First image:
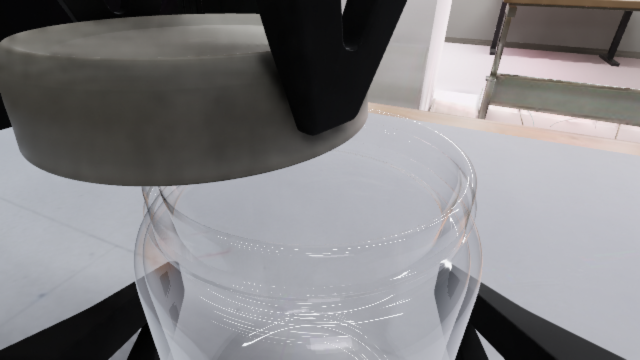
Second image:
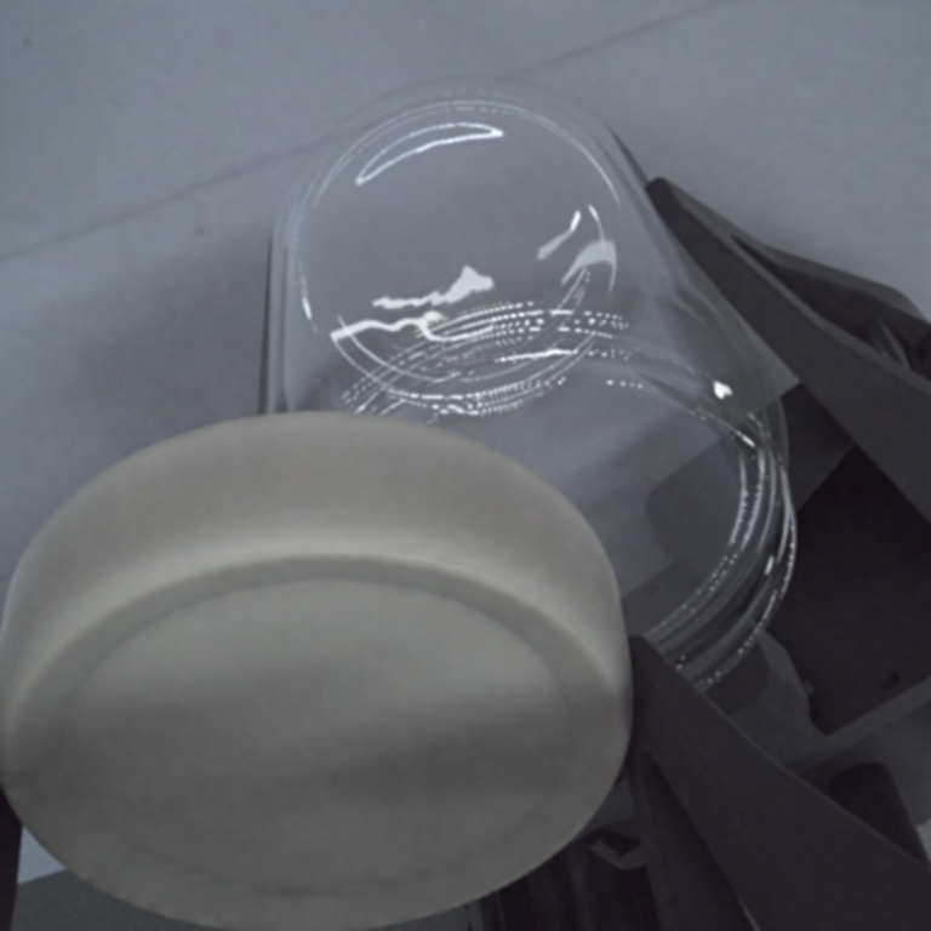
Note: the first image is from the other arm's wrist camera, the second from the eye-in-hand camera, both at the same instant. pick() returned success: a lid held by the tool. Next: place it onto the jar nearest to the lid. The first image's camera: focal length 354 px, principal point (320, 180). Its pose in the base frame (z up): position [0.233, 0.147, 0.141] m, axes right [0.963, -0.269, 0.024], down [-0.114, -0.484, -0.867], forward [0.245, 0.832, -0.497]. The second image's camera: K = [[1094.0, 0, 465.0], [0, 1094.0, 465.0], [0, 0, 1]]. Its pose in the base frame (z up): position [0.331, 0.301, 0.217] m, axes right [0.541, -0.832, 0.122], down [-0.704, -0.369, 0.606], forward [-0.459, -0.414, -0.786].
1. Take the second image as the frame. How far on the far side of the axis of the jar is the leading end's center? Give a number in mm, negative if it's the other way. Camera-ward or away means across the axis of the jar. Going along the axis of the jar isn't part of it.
2
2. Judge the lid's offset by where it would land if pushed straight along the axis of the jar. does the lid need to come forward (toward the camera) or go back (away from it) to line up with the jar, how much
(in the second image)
forward, 2 mm
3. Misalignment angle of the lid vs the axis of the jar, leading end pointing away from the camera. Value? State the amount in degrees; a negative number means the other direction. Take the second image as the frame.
-1
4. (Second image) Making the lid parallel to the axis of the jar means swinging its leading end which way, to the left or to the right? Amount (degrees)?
Left, 1°
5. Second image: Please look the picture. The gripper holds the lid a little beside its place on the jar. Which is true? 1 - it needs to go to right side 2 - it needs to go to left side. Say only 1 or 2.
1
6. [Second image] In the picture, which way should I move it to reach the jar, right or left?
right
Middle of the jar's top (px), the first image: (311, 148)
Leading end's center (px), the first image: (211, 107)
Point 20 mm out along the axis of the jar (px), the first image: (312, 58)
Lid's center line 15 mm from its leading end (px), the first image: (202, 49)
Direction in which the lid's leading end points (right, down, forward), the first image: [0.00, 0.87, 0.50]
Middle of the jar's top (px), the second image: (548, 594)
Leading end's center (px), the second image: (323, 655)
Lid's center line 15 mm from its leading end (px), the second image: (323, 742)
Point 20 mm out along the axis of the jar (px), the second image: (576, 703)
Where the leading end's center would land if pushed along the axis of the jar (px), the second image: (322, 638)
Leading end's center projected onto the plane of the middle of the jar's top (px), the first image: (213, 118)
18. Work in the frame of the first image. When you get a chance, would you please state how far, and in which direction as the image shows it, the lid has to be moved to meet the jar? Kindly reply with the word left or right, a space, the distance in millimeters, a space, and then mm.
right 24 mm
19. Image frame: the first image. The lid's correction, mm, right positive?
24 mm
